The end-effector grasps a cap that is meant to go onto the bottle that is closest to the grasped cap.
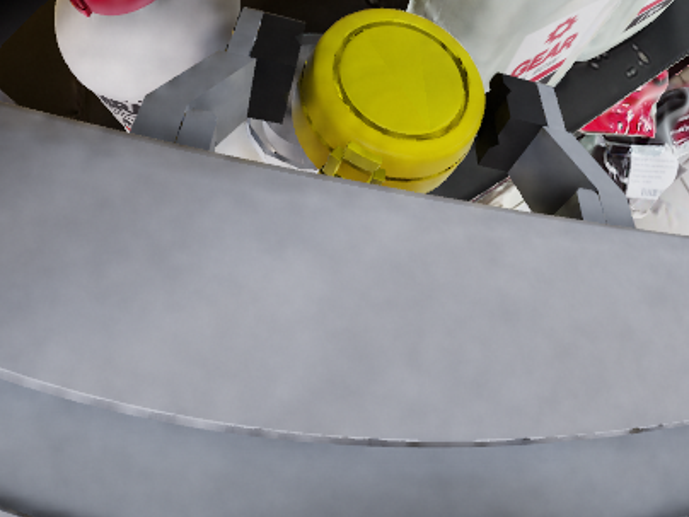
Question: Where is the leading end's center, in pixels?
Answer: [378, 120]

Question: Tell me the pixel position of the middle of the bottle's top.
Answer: [314, 93]

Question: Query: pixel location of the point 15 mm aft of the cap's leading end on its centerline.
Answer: [397, 87]

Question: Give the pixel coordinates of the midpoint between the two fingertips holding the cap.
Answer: [396, 63]

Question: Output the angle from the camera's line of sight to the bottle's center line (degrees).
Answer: 23.3 degrees

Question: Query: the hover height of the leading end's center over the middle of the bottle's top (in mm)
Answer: 14.3 mm

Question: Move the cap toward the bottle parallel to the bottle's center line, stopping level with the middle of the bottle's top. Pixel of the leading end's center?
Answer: [372, 139]

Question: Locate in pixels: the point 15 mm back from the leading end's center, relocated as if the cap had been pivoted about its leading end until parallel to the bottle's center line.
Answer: [386, 96]

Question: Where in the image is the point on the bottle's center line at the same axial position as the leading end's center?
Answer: [315, 71]

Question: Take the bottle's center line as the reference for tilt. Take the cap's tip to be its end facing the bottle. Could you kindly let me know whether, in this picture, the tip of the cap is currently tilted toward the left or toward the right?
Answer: The tip is tilted toward the left.

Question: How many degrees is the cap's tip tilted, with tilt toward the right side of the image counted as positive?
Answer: -8.1°

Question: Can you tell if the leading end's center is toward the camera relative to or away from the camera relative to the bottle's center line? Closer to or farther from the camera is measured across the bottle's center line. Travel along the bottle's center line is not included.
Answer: Toward

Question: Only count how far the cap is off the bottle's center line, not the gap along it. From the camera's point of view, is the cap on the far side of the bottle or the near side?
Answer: The near side

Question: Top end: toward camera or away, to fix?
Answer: toward

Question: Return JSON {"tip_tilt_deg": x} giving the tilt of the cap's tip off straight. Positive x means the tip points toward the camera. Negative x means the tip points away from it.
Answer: {"tip_tilt_deg": 10.6}

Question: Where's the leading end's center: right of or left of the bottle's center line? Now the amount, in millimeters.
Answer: Right, 17.5 mm

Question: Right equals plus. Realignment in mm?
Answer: -17.5 mm
